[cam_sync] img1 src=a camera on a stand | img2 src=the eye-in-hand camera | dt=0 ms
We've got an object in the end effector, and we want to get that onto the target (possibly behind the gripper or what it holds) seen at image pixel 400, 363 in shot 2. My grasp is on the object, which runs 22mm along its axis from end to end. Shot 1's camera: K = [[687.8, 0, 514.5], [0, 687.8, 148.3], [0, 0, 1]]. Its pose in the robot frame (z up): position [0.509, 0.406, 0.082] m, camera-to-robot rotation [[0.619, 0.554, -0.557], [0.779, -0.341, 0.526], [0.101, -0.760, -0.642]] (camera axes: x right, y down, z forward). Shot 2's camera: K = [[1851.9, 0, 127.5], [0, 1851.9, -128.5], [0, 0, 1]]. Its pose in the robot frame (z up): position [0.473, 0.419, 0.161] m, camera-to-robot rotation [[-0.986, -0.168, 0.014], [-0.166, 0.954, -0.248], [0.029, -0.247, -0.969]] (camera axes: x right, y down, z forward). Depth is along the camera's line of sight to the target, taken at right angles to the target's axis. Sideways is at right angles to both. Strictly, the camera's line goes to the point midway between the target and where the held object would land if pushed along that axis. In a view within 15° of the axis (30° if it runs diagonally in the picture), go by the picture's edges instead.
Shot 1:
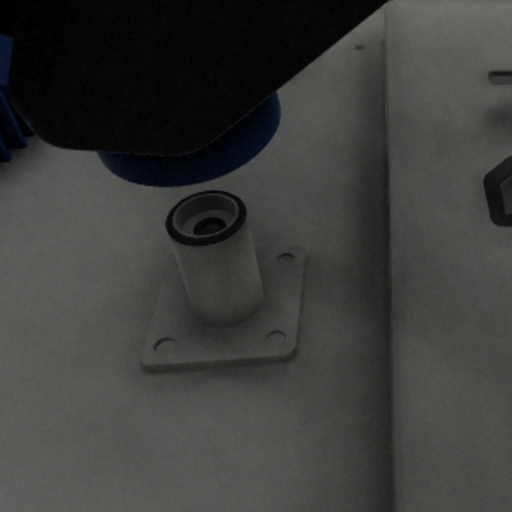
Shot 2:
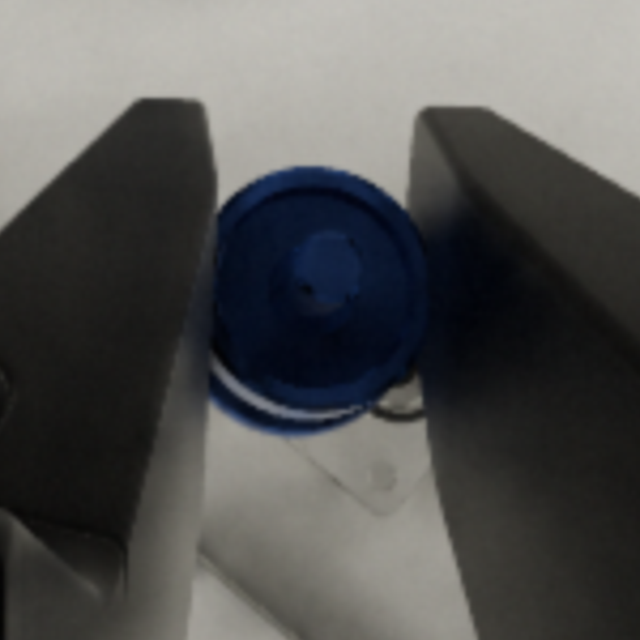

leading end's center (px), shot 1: (193, 127)
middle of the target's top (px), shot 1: (206, 214)
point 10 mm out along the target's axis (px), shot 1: (187, 146)
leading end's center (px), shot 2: (289, 318)
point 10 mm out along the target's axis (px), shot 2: (425, 364)
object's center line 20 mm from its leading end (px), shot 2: (327, 273)
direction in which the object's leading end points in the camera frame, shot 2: [-0.02, 0.34, 0.94]
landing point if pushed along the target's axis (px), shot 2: (257, 322)
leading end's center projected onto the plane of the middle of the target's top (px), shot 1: (233, 282)
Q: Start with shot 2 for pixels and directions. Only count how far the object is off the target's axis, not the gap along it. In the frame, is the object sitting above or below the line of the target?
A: Above
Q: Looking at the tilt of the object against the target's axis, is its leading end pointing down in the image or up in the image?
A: down
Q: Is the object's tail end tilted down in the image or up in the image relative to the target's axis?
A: up
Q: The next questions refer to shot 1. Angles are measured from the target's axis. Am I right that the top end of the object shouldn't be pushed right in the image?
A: No
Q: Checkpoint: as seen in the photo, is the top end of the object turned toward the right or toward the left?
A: left
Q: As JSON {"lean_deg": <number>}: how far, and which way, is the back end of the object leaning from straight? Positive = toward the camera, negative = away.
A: {"lean_deg": 3}
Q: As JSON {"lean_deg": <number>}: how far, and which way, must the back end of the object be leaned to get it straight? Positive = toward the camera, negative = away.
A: {"lean_deg": -3}
